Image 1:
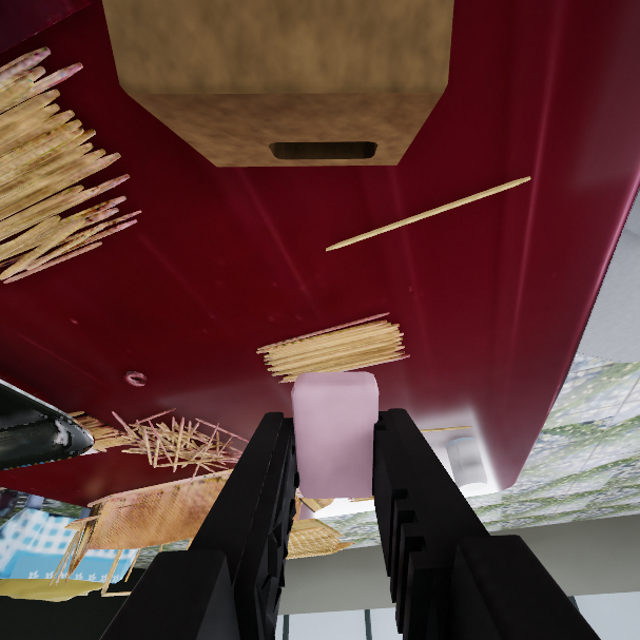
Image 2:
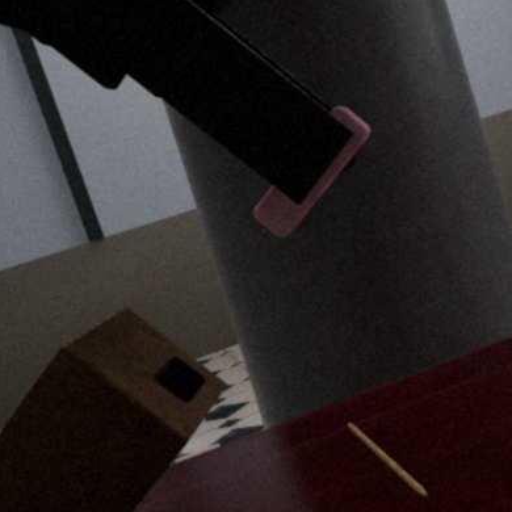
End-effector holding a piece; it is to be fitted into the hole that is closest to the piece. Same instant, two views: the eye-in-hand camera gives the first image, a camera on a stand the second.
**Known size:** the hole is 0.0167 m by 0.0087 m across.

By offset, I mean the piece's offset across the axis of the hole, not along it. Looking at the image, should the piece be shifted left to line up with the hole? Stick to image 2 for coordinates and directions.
No
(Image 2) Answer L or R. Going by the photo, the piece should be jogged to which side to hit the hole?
R
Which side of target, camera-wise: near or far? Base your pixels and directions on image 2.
Far.
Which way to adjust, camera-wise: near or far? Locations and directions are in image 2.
Near.
